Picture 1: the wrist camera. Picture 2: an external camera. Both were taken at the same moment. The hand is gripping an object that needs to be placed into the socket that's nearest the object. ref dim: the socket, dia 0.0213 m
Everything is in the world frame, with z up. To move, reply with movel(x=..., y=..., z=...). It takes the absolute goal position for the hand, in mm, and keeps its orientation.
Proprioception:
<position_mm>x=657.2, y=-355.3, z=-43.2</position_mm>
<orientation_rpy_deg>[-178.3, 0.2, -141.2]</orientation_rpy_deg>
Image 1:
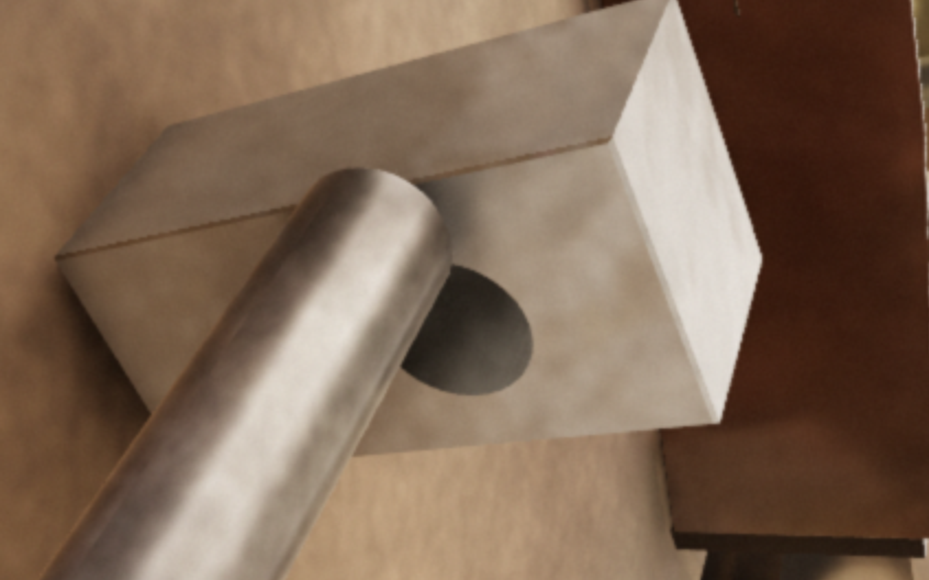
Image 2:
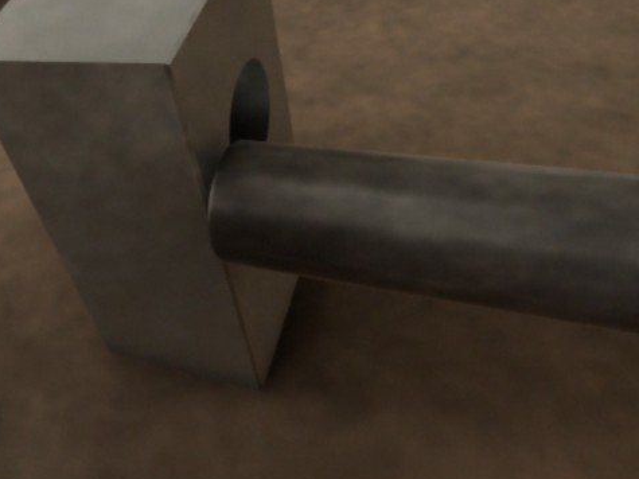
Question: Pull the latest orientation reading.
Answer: [-178.3, 0.2, -141.2]
